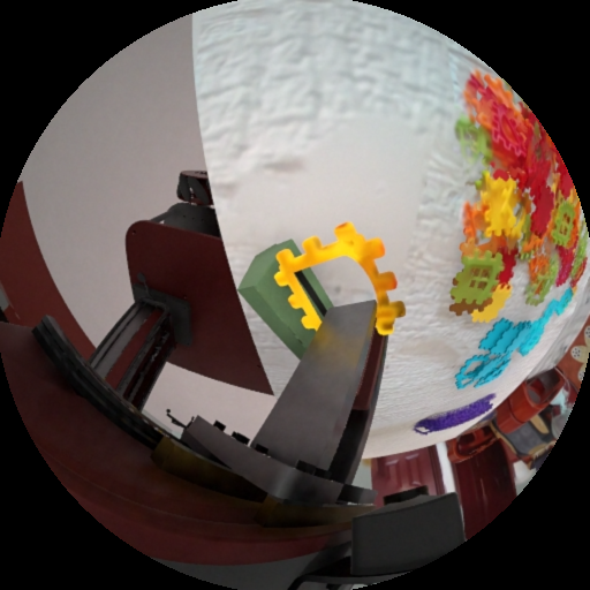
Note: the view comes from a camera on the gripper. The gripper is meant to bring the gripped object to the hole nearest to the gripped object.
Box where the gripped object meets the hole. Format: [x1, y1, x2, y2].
[110, 120, 430, 440]
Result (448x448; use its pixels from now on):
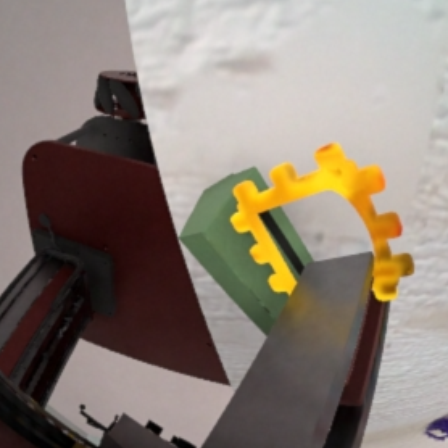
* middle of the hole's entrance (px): (286, 247)
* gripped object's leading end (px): (254, 255)
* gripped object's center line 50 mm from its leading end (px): (387, 224)
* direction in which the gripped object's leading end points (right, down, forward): [-0.75, 0.19, 0.64]
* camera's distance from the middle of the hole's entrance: 13.9 cm
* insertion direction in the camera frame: [-0.76, 0.12, 0.64]
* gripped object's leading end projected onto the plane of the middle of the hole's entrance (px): (237, 257)
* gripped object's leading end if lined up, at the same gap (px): (302, 245)
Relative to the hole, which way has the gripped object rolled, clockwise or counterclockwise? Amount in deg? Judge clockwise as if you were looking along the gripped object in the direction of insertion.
clockwise, 9°
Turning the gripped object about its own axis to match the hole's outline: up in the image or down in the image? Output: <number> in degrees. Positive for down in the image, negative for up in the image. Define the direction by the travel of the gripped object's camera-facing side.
9
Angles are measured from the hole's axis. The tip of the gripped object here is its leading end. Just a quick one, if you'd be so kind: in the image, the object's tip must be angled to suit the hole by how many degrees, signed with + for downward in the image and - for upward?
-4°
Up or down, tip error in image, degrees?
Down 4°
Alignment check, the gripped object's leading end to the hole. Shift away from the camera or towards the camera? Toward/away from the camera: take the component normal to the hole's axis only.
away
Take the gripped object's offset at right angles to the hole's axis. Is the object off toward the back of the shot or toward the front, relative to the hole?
Toward the front
